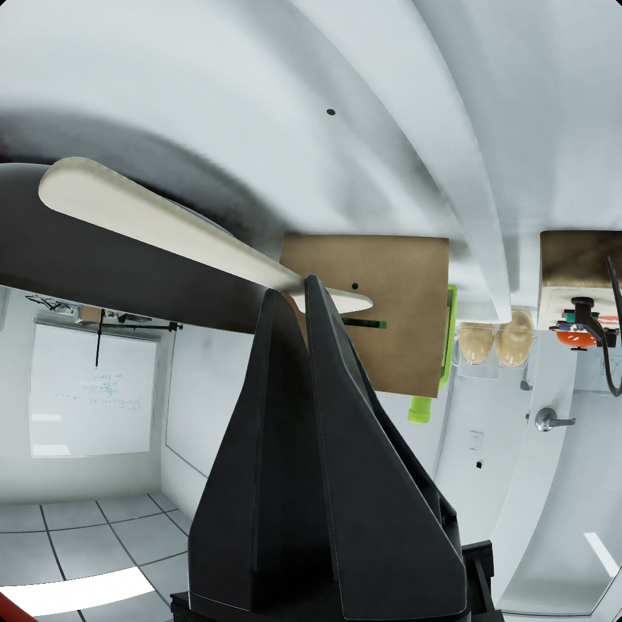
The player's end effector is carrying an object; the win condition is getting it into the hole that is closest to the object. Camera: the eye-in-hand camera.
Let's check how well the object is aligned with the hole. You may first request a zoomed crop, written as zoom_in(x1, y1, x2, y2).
zoom_in(200, 170, 420, 390)
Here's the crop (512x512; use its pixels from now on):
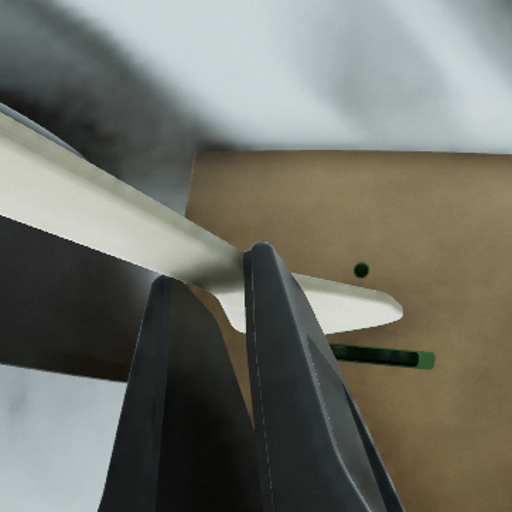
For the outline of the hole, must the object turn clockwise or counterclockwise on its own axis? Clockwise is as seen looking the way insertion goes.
Clockwise
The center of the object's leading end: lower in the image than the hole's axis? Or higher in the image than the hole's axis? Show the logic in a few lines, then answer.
Leading end at x=340, y=326, hole at x=352, y=353
Gap along the axis ≈ 12.1 mm
Pushed straight in, it lands at x=353, y=334
Its miss has a component of 19.3 px up in the image
Scale that way ≈ 4.57 px/mm
Offset = 19.3 / 4.57 = 4.2 mm
Final answer: Higher
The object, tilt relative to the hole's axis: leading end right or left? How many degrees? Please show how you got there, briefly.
Leading end at x=340, y=326
50 mm back along its center line: x=253, y=285
If it were straight, that would be at x=250, y=275
The difference has a component of 2.2 px right
At about 7.0 px/mm, that's 2.2 / 7.0 = 0.3 mm
Its back end leans asin(0.3 / 50) = 0° that way
Final answer: 0°
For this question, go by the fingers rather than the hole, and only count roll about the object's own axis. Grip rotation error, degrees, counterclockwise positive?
-7°
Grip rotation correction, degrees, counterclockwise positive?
+7°
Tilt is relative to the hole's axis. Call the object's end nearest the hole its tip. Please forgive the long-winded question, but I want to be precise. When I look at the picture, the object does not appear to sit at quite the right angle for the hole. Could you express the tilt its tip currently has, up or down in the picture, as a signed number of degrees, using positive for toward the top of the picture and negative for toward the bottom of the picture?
+2°
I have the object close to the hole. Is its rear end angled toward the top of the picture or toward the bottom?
Bottom
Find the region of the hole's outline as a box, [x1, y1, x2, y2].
[288, 341, 419, 366]
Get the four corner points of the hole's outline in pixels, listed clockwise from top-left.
x=290, y=341, x=419, y=352, x=417, y=366, x=288, y=354
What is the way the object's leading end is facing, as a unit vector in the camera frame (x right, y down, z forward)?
[0.34, 0.11, 0.93]
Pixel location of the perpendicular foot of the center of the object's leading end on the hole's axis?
x=339, y=347
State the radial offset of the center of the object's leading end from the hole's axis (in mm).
4.2 mm
